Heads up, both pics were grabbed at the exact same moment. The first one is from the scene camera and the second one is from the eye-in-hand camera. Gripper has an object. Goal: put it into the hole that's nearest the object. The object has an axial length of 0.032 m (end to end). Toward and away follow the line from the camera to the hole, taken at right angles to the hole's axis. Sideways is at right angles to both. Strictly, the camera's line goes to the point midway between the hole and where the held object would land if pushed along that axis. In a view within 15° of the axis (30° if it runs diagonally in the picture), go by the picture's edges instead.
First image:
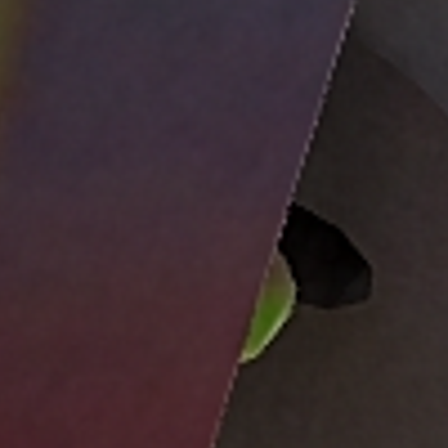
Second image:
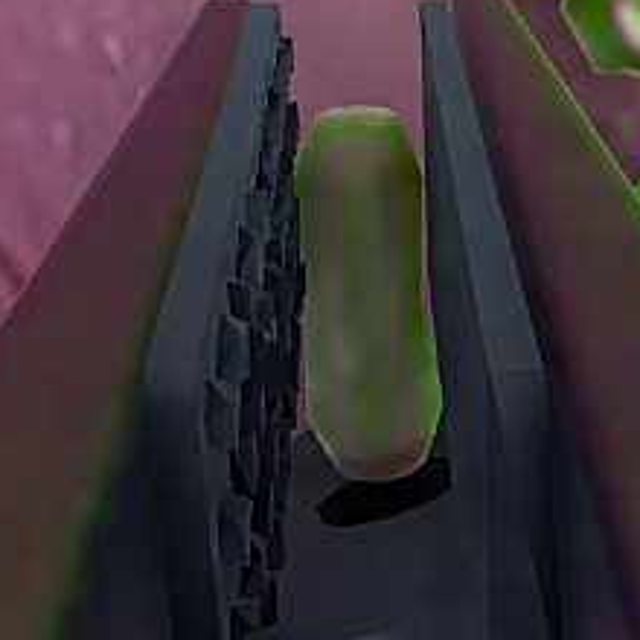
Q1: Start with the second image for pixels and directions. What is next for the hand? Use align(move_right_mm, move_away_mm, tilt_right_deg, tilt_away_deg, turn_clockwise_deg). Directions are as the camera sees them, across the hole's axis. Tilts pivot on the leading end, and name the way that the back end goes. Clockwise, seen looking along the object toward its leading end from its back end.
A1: align(-0.3, -0.3, -12, 11, 0)
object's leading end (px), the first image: (248, 272)
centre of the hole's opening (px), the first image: (274, 245)
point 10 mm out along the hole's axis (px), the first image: (196, 330)
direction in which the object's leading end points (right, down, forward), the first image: [0.72, -0.36, 0.60]
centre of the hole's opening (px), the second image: (389, 490)
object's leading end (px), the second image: (380, 458)
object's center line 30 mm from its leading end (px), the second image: (340, 139)
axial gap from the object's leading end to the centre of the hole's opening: 2.9 mm
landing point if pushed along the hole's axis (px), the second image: (392, 487)
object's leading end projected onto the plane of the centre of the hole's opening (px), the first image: (271, 248)
